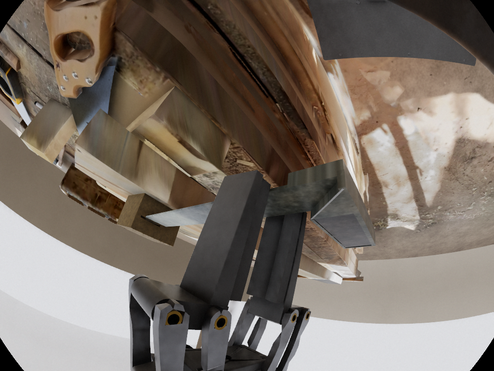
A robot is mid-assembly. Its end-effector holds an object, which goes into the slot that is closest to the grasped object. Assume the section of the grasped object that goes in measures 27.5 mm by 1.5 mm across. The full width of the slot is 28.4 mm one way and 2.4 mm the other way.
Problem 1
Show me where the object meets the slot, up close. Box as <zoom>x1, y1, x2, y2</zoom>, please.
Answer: <zoom>110, 180, 210, 280</zoom>
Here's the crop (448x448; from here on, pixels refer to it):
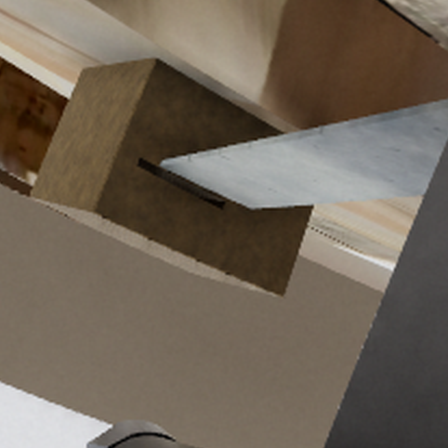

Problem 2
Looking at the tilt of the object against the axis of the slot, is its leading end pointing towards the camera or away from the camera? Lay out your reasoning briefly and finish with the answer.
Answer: Leading end at [207, 185]
50 mm back along its center line: [298, 173]
If it were straight, that would be at [318, 196]
The difference has a component of 21.0 px towards the camera
At about 3.88 px/mm, that's 21.0 / 3.88 = 5.4 mm
Its back end leans asin(5.4 / 50) = 6° that way, so its leading end points away from the camera
Final answer: away

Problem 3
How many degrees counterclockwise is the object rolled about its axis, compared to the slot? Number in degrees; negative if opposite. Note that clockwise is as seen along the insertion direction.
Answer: 0

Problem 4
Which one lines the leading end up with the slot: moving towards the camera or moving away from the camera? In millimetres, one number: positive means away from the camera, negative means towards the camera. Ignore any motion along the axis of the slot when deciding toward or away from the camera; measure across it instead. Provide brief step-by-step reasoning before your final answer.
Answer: Leading end at [207, 185], slot at [182, 184]
Gap along the axis ≈ 10.8 mm
Pushed straight in, it lands at [188, 183]
Its miss has a component of 5.7 px away from the camera
Scale that way ≈ 3.3 px/mm
Offset = 5.7 / 3.3 = 1.7 mm
Final answer: -1.7

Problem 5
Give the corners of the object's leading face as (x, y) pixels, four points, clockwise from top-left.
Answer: [161, 160], [252, 203], [251, 208], [159, 166]

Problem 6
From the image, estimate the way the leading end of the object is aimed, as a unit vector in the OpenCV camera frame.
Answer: [-0.75, 0.20, 0.64]

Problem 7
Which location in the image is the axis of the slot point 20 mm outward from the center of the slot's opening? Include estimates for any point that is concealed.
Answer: [218, 188]
